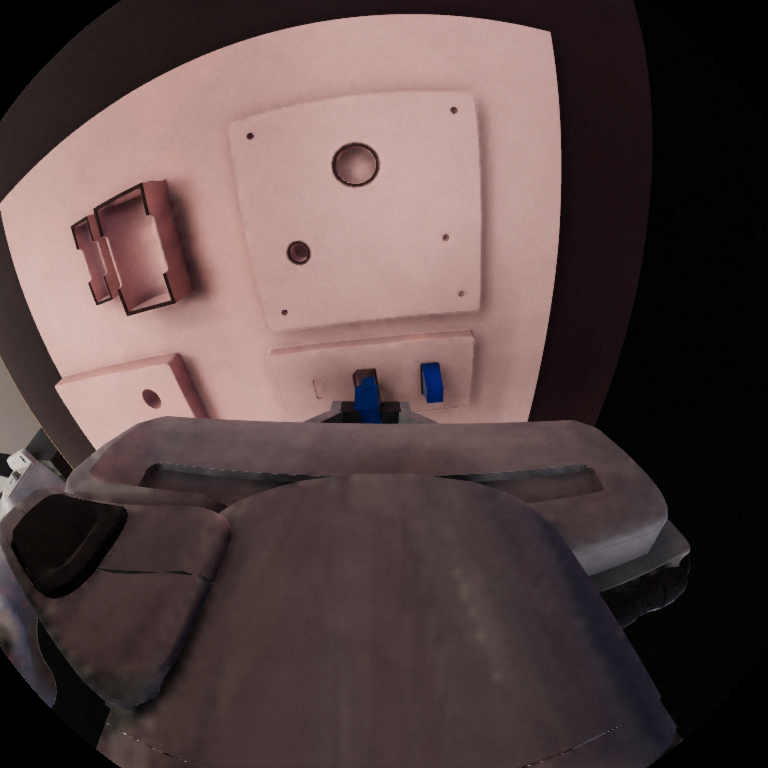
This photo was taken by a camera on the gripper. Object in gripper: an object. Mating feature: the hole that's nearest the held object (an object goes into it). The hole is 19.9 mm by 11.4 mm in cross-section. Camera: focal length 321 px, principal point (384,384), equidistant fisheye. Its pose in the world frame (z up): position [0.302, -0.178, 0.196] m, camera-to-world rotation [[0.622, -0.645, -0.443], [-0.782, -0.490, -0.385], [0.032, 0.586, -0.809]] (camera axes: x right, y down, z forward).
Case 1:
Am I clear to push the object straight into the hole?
No. Tilt the object's rear end 6° toward the viewer, pivoting on its leading end. Roll it 3° clockwise, as seen from its rear end. Move the object 2.2 mm to the left. Then push it straight in.

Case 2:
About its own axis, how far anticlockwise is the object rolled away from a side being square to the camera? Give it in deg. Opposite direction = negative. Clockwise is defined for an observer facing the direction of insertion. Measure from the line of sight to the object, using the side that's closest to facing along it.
10

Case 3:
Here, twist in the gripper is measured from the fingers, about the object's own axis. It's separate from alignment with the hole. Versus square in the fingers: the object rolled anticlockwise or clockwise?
Anticlockwise

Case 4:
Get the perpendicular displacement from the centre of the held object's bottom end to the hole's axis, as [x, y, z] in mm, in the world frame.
[-1.7, 1.5, 0.0]

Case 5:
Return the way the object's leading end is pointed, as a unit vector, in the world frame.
[0.07, 0.07, -1.00]
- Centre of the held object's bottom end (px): (369,388)
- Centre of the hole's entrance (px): (366,385)
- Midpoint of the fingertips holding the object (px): (370,413)
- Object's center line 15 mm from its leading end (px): (370,407)
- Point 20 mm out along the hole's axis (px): (365,407)
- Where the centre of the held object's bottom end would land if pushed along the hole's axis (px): (369,384)
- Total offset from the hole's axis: 2.2 mm
